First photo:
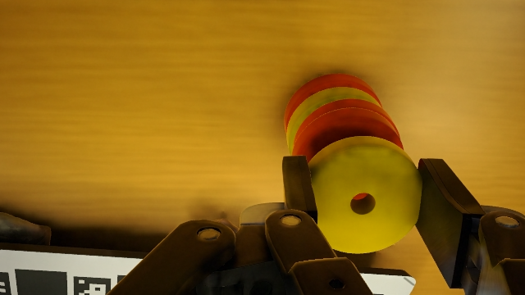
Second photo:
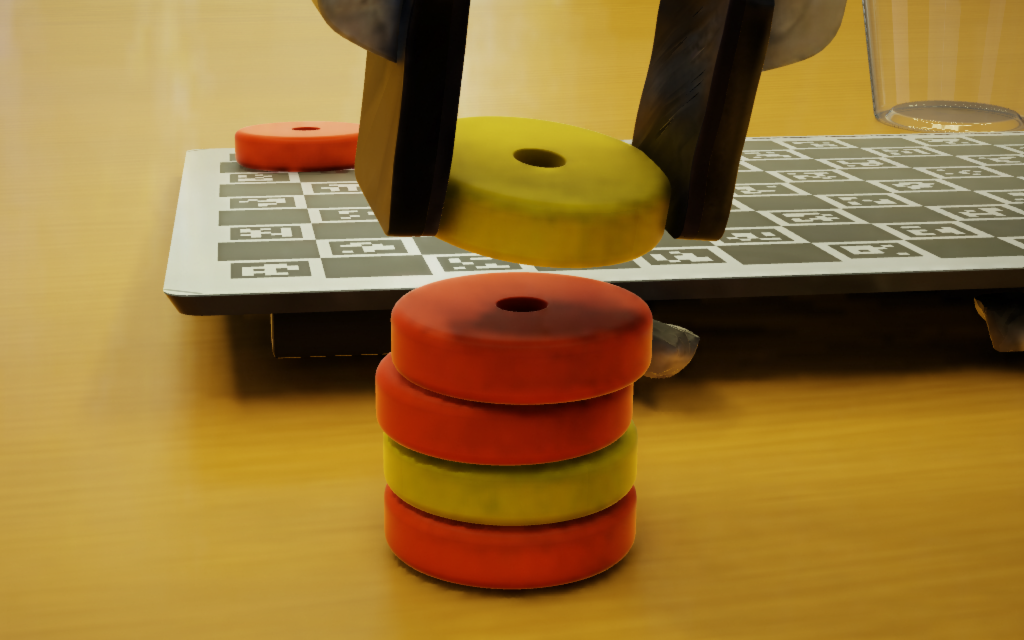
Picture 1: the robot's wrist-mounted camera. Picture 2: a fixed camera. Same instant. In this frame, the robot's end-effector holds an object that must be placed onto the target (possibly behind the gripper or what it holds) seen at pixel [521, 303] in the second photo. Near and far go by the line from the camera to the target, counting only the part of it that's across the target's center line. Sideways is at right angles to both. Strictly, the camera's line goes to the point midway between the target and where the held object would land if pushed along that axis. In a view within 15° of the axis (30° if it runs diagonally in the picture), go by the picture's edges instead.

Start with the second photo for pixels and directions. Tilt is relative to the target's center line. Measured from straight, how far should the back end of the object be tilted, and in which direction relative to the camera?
7.0°, away from the camera

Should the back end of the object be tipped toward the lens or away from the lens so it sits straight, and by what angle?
Away from the lens, 7.0°

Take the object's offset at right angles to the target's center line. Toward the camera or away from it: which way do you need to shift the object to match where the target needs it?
Away

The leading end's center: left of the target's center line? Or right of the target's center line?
right

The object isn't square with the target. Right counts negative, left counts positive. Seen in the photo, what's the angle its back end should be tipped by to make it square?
7.5°

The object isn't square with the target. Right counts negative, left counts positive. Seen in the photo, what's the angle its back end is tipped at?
-7.5°
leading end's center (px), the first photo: (357, 189)
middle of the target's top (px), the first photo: (350, 168)
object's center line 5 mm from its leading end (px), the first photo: (360, 196)
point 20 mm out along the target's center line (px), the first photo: (364, 206)
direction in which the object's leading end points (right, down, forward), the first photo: [-0.01, -0.42, 0.91]
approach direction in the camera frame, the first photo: [-0.09, -0.56, 0.83]
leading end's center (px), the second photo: (530, 218)
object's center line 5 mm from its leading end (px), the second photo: (535, 185)
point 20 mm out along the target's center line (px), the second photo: (523, 168)
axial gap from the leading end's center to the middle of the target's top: 13.0 mm
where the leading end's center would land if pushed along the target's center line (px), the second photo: (529, 306)
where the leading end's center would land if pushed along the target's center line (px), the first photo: (348, 165)
